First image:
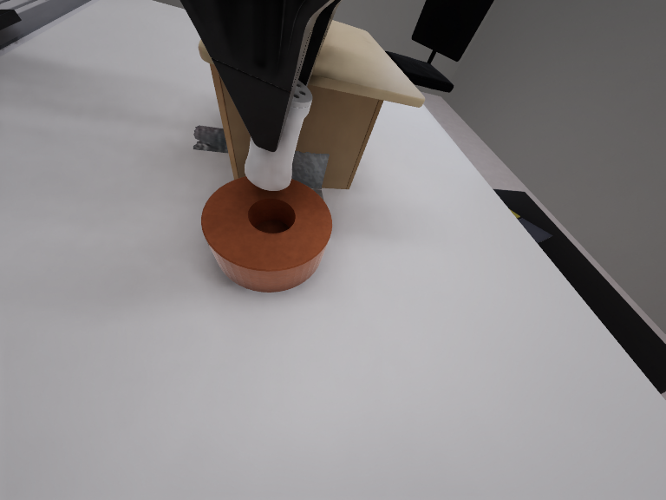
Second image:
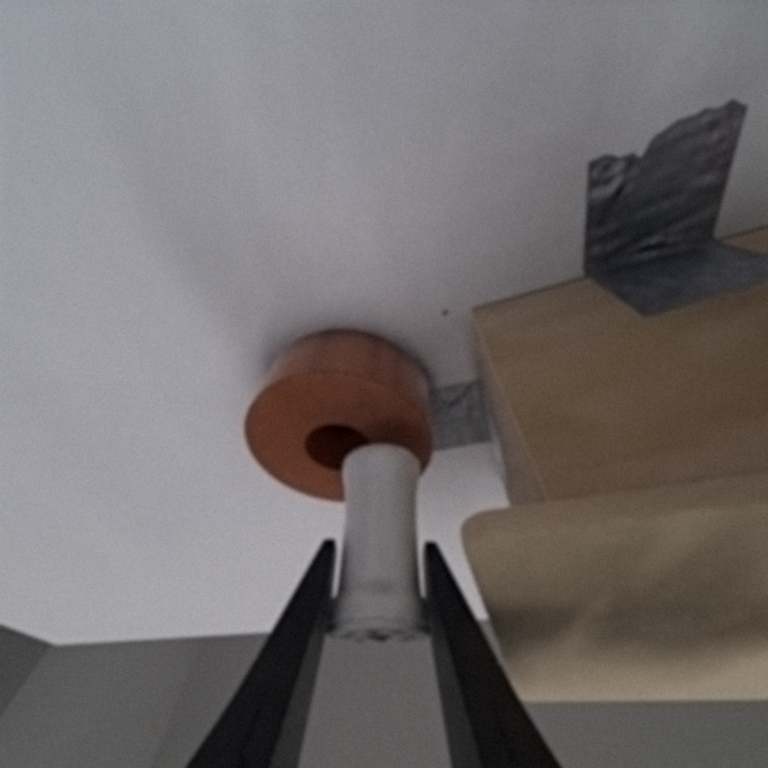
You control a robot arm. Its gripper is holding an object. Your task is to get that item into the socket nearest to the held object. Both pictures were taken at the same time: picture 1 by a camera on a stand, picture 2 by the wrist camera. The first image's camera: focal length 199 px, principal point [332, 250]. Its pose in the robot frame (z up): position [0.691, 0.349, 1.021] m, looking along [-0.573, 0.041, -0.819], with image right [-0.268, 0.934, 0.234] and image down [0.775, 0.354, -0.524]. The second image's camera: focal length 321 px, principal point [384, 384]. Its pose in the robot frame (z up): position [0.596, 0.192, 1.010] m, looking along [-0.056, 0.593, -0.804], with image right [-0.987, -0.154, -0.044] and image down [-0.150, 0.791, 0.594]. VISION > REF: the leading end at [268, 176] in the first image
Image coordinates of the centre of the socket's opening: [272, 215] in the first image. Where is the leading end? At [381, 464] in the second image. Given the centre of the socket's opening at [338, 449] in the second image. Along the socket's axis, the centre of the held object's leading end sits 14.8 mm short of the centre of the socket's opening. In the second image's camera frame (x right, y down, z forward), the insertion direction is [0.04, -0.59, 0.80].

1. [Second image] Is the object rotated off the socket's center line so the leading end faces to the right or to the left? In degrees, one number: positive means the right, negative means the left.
-3
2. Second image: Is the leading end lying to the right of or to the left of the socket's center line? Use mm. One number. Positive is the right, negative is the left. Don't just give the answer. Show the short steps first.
Leading end at [381, 464], socket at [338, 449]
Gap along the axis ≈ 14.8 mm
Pushed straight in, it lands at [383, 437]
Its miss has a component of 42.5 px to the right
Scale that way ≈ 2.22 px/mm
Offset = 42.5 / 2.22 = 19.1 mm
Final answer: 19.1
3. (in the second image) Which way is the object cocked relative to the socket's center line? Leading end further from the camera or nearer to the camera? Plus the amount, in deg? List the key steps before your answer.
If it were straight, the object would be seen about 51° from end-on
It's seen about 59° from end-on
Its rear end leans 59 - 51 = 8° further from the camera, so its leading end points nearer to the camera
Final answer: Nearer, 8°
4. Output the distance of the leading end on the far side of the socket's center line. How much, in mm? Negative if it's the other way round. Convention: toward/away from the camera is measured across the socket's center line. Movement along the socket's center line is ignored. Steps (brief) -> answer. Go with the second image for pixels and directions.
The second image: leading end at [381, 464], socket at [338, 449]
The first image: leading end at [268, 176], socket at [272, 215]
Let g be the gap along the axis, d the offset away from the second image's camera, and s the offset to the right in the second image
s ≈ 19.2 mm
In the second image it looks 2.7 mm out along the axis: 0.75 g + 0.65 d - 0.05 s = 2.7
In the first image it looks -2.1 mm across the axis (right is positive): 0.91 d + 0.42 s = -2.1
Solving: g = 14.6 mm, d = -11.2 mm
Final answer: -11.2
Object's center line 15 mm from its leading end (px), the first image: [271, 157]
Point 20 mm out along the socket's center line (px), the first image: [271, 193]
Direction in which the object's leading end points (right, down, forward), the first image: [-0.38, 0.51, 0.77]
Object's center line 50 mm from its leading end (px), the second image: [378, 613]
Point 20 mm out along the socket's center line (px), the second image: [331, 486]
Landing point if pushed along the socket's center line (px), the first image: [269, 192]
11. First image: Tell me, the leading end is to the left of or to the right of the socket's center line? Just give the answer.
Left
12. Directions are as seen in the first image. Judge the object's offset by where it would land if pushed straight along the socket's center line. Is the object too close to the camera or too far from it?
Too far
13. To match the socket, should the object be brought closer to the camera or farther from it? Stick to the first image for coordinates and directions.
Closer
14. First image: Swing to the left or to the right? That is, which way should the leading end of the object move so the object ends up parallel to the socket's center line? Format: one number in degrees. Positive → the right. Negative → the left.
9
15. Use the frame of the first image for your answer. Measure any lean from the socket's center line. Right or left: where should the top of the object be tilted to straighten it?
left
